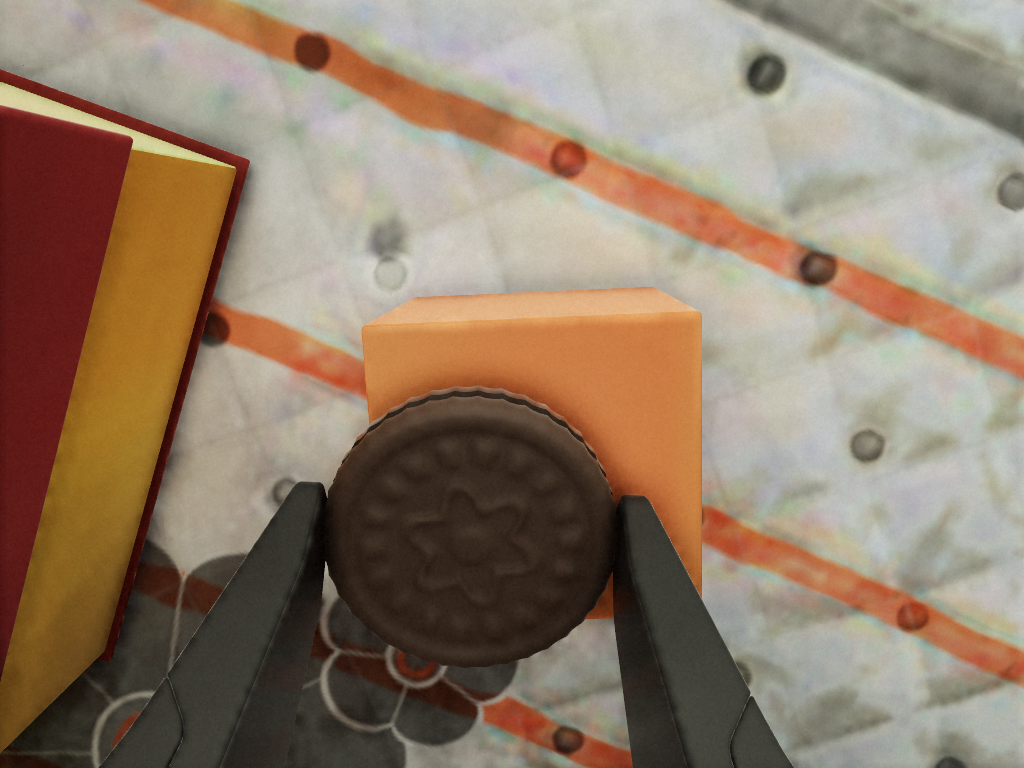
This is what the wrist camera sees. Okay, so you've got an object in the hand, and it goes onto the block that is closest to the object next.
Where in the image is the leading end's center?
[472, 517]
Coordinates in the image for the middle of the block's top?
[536, 476]
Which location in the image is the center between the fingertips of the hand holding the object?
[460, 502]
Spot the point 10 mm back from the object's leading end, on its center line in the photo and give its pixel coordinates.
[470, 546]
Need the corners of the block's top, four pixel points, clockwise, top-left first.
[358, 324], [704, 310], [704, 619], [384, 627]
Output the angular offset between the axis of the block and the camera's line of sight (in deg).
18.1°
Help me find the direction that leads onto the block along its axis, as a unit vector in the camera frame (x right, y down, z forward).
[0.04, -0.20, 0.98]
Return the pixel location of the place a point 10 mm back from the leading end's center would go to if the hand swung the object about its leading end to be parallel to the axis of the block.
[467, 540]
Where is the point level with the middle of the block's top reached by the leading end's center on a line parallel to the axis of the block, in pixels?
[476, 501]
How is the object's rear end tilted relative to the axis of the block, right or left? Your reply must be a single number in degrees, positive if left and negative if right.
-3.7
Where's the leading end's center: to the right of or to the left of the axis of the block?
left
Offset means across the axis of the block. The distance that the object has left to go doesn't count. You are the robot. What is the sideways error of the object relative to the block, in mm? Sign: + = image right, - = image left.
-10 mm
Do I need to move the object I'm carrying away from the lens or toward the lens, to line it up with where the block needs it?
I need to move it toward the lens.
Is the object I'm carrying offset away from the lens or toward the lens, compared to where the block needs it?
It's offset away from the lens.
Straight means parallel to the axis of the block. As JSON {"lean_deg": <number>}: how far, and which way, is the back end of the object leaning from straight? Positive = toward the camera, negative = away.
{"lean_deg": -5.2}
